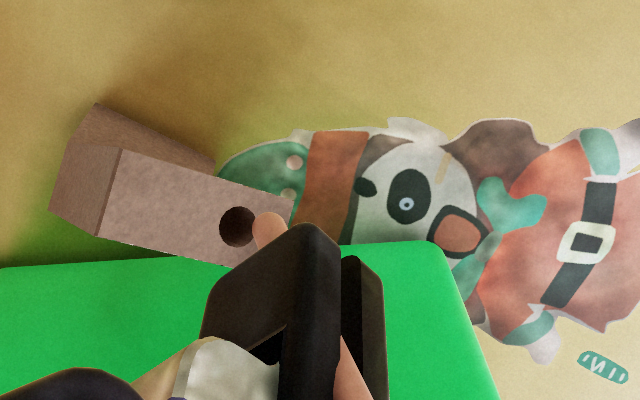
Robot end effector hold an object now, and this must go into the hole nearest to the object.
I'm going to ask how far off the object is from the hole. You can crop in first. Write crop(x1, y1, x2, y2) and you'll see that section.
crop(200, 160, 320, 280)
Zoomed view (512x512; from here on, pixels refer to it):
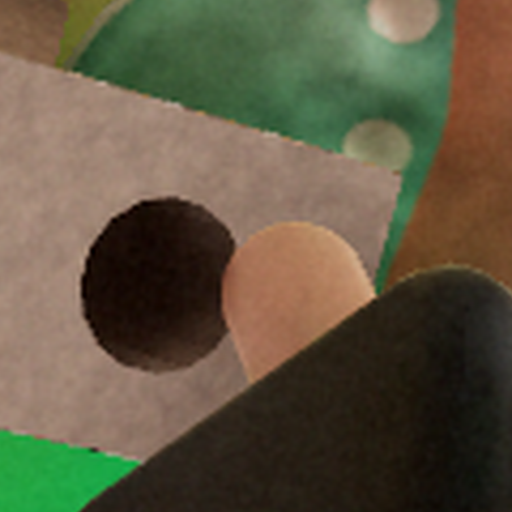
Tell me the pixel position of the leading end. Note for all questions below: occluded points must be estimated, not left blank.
(284, 272)
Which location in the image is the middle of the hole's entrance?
(163, 285)
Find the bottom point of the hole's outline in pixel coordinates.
(138, 372)
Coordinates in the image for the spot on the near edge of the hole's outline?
(83, 263)
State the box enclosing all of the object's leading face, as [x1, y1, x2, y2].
[216, 208, 352, 336]
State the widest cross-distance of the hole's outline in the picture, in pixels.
179 px
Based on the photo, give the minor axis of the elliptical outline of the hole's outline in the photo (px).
159 px
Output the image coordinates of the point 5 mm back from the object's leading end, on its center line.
(307, 323)
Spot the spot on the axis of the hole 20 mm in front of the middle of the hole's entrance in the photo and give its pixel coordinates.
(376, 348)
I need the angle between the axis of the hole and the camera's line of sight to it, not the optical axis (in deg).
25 degrees
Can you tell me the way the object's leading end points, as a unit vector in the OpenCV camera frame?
[-0.25, -0.37, 0.89]
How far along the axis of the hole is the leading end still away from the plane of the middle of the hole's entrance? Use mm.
10.9 mm
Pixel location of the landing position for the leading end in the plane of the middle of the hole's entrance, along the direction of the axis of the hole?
(175, 243)
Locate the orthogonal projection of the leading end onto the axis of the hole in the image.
(272, 317)
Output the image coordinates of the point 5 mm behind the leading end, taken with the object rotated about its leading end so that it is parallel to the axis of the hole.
(340, 287)
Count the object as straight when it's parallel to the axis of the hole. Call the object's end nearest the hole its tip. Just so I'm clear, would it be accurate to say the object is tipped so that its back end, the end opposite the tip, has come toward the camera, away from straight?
Yes
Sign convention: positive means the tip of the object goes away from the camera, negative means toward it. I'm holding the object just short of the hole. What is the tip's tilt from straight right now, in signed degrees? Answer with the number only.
10
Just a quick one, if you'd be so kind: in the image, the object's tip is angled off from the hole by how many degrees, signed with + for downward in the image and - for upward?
-20°
